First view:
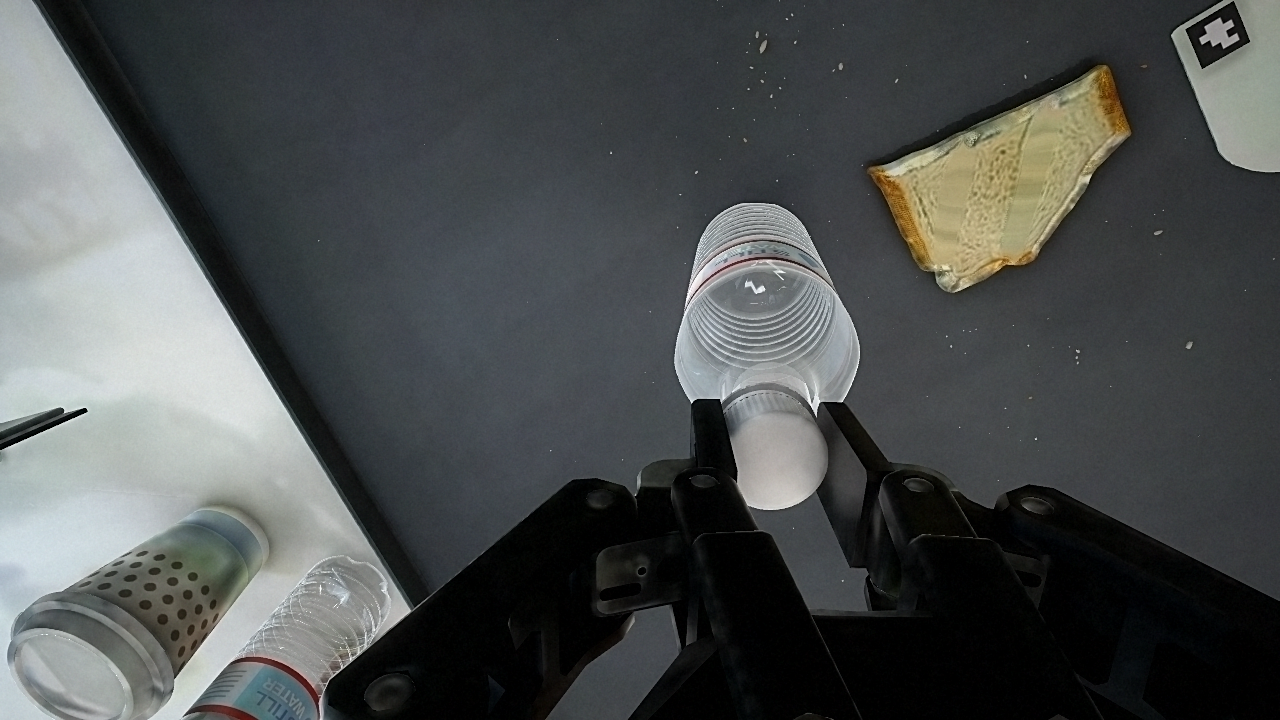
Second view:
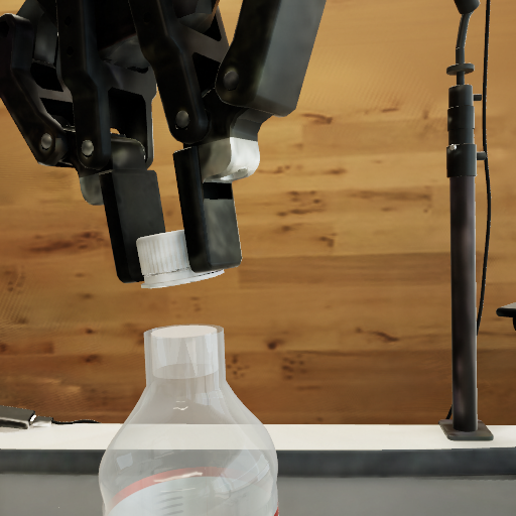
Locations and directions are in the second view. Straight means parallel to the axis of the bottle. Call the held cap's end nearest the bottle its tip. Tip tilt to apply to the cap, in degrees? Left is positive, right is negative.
+8°

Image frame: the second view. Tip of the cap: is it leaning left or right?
Right.

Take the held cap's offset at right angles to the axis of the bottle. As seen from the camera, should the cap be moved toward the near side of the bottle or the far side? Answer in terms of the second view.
far

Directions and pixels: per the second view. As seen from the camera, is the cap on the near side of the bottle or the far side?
near
